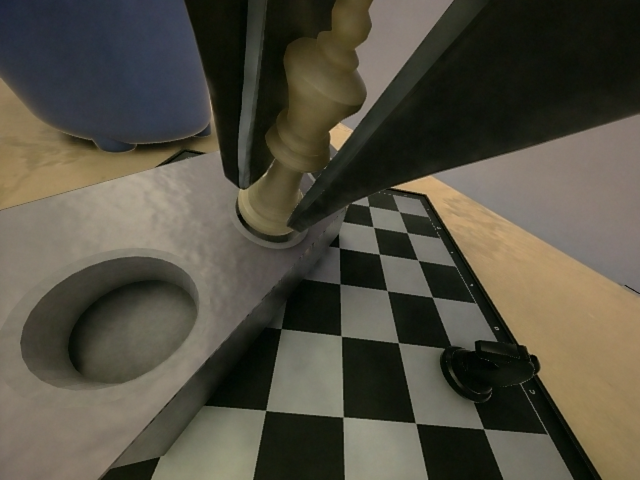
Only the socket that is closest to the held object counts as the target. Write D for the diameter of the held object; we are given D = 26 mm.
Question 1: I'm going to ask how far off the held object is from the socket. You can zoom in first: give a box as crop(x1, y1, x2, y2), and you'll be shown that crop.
crop(70, 0, 430, 360)
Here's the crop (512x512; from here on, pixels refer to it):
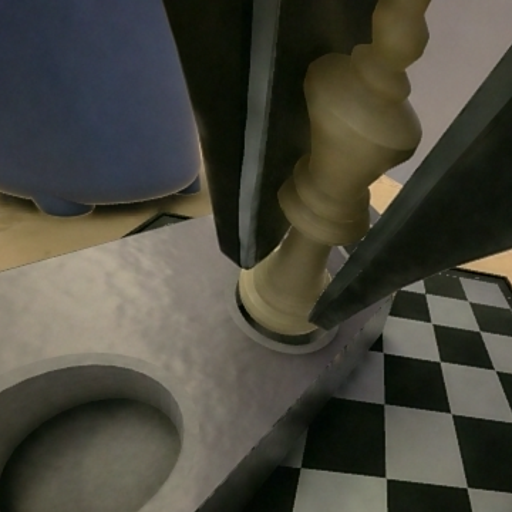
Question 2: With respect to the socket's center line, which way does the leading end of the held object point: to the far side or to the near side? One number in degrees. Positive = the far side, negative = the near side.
10
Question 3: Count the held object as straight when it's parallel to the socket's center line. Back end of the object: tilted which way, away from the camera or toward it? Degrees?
Toward the camera, 10°
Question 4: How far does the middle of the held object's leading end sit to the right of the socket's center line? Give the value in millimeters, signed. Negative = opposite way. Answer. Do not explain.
-1.0
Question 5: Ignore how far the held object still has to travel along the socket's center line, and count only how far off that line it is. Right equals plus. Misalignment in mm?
-1.0 mm
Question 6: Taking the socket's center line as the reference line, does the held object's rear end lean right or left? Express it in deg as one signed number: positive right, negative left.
-2
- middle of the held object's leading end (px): x=288, y=293
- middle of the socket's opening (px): x=288, y=301
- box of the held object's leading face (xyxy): [239, 254, 331, 335]
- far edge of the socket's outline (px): x=303, y=272
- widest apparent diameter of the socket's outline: 103 px
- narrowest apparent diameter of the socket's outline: 75 px
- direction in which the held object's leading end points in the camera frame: [-0.42, 0.35, 0.84]
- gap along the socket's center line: 3.4 mm
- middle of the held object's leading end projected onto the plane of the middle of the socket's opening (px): x=284, y=300
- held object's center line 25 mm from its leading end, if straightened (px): x=324, y=223
